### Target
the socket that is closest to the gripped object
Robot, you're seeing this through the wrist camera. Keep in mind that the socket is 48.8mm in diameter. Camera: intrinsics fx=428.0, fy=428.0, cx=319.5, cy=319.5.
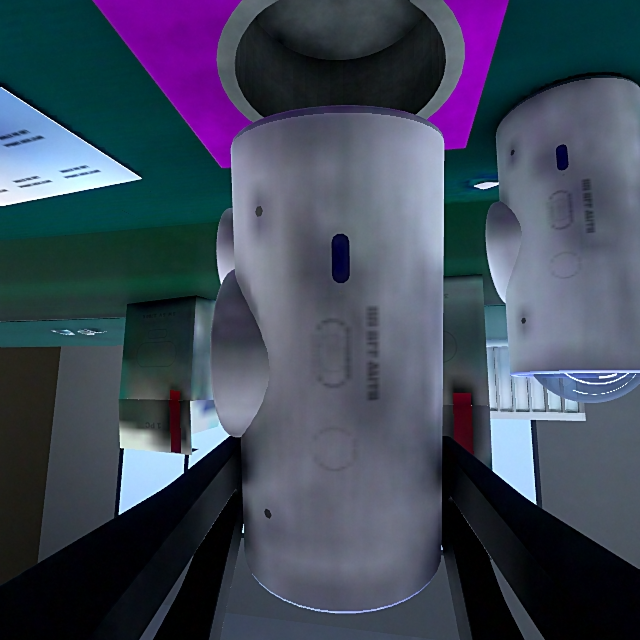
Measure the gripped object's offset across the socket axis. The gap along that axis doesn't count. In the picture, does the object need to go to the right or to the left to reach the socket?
It needs to go to the right.

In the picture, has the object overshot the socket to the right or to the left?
It has overshot to the left.

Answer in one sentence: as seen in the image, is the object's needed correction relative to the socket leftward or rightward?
Its needed correction is rightward.

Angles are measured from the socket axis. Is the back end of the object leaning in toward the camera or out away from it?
away

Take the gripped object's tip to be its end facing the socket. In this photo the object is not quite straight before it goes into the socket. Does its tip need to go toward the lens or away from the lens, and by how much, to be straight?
Away from the lens, 14°
